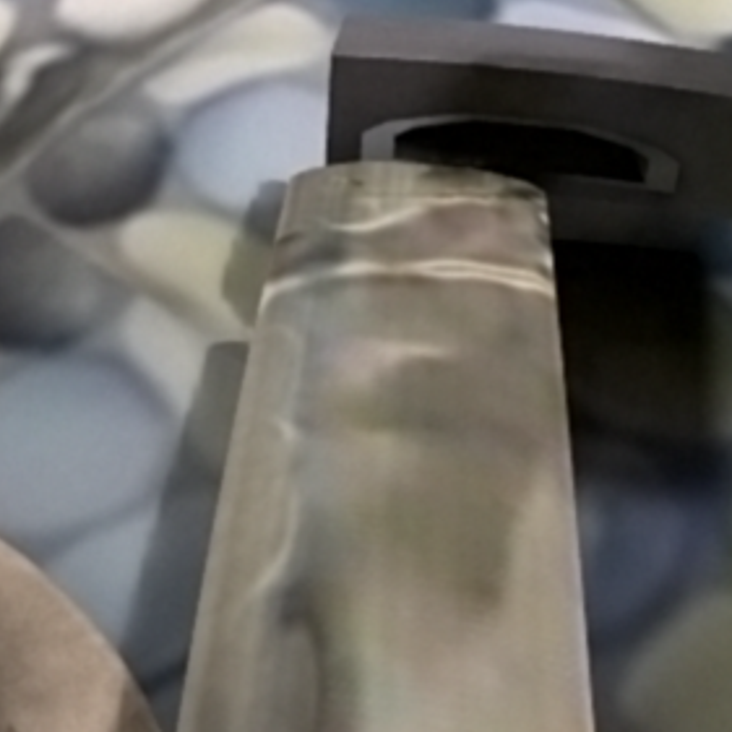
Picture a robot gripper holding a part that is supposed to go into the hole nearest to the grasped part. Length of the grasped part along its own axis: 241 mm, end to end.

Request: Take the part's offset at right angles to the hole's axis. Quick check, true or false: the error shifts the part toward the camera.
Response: False

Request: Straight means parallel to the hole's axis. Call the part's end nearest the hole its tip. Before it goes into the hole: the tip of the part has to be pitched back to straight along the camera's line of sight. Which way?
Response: Away from the lens

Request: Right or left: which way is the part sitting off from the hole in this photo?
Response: left
